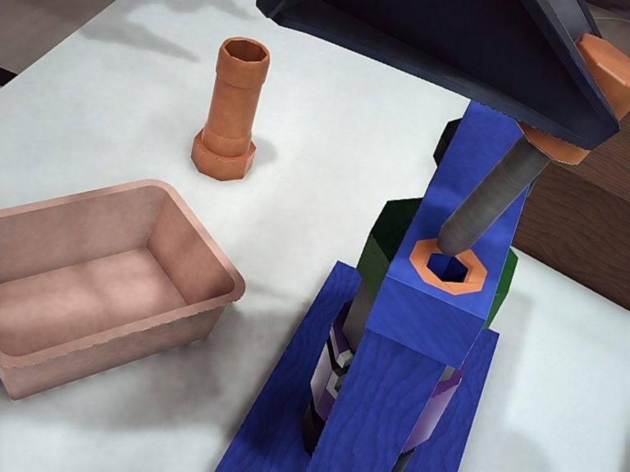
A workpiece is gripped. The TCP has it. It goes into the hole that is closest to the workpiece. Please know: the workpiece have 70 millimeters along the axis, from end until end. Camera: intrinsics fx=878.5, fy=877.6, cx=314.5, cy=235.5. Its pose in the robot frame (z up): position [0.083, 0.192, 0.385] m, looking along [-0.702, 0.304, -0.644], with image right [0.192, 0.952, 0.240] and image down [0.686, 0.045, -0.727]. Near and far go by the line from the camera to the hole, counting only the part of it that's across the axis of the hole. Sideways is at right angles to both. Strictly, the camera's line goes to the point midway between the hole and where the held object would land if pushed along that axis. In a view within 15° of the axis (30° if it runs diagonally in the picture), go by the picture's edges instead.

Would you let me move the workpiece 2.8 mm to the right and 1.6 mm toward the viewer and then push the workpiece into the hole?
No. Swing the workpiece's tail end 15° to the left and 7° toward the viewer, pivoting on its lower end. Then make that move, and guide it straight in.
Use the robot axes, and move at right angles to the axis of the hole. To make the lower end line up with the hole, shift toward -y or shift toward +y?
+y
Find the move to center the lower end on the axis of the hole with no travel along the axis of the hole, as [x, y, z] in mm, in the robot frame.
[2.9, 1.4, 0.0]
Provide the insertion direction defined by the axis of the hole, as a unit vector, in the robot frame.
[0.00, 0.00, -1.00]
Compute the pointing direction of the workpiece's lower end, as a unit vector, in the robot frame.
[-0.05, -0.27, -0.96]
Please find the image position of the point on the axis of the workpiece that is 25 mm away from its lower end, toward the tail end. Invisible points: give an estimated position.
[499, 188]
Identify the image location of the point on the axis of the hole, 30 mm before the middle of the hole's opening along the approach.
[486, 185]
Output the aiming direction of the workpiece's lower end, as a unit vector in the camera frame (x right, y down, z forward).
[-0.50, 0.65, 0.57]
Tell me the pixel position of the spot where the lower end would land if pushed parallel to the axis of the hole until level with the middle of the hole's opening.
[440, 258]
